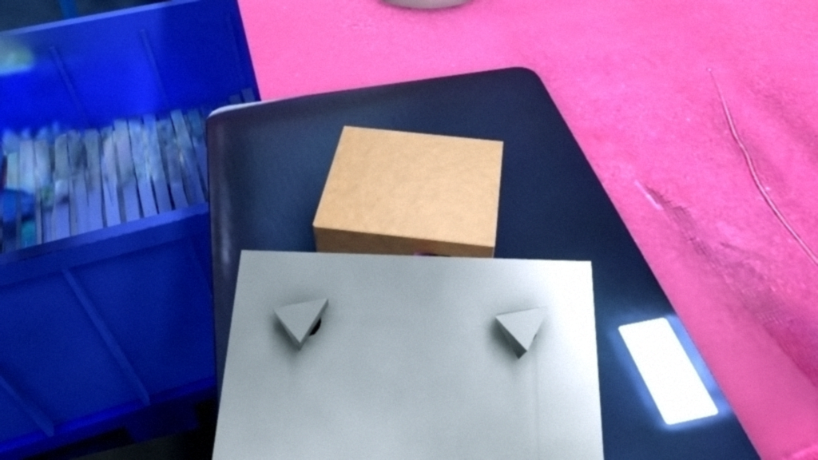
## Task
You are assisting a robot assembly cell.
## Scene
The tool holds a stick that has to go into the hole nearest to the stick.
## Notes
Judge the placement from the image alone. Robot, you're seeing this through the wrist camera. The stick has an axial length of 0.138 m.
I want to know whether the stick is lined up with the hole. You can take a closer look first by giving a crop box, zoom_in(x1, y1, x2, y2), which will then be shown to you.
zoom_in(370, 200, 480, 310)
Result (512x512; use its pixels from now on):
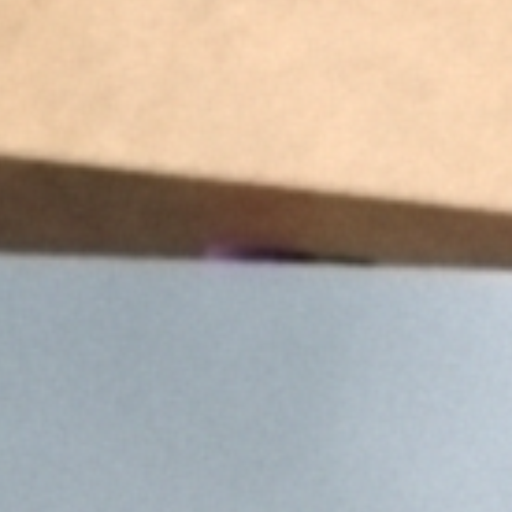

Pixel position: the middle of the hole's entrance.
[325, 297]

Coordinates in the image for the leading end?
[251, 252]

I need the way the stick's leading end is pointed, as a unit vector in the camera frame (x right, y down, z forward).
[0.04, -0.63, 0.77]

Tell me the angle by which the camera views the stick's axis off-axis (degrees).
41

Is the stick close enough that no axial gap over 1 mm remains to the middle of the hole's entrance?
yes

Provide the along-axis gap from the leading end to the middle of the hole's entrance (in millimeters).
0.5

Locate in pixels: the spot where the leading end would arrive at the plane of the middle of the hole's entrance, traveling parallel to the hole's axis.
[252, 247]

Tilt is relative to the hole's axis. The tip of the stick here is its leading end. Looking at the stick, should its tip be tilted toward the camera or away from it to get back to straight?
toward

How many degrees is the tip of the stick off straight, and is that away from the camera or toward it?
10°, away from the camera

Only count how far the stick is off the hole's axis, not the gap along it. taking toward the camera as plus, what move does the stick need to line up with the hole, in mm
-4.2 mm

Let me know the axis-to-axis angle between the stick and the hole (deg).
11
